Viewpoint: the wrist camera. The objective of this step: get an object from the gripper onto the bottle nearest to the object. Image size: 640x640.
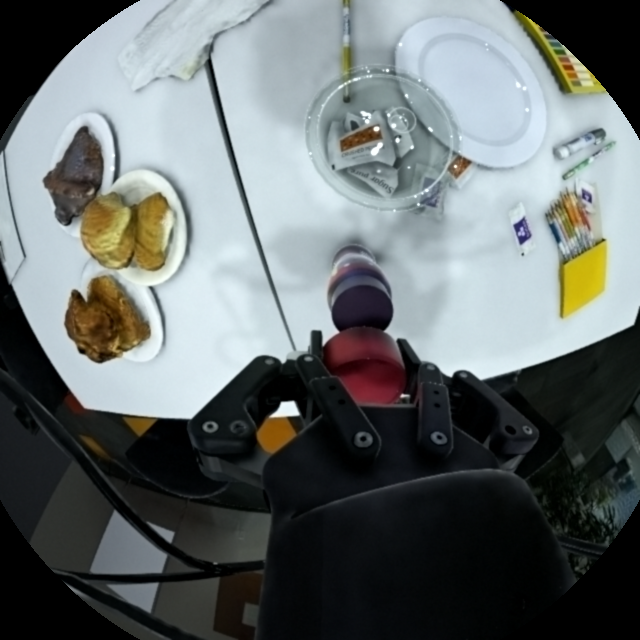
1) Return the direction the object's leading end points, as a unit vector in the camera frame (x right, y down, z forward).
[0.05, -0.55, 0.84]
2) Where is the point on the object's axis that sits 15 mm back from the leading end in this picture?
(361, 375)
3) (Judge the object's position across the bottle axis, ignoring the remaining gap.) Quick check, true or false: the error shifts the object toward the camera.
False
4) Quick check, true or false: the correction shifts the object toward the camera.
True
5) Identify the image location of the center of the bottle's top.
(362, 313)
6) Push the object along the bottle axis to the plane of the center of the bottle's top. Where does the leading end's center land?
(357, 341)
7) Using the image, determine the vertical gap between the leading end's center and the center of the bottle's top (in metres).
0.0197
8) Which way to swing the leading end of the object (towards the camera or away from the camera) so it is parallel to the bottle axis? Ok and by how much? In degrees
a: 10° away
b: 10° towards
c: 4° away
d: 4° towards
c
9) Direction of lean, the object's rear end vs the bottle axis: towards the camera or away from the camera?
away
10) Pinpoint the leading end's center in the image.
(359, 358)
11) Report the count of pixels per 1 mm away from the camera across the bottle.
1.3
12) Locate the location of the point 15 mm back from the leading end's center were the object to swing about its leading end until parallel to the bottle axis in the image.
(360, 374)
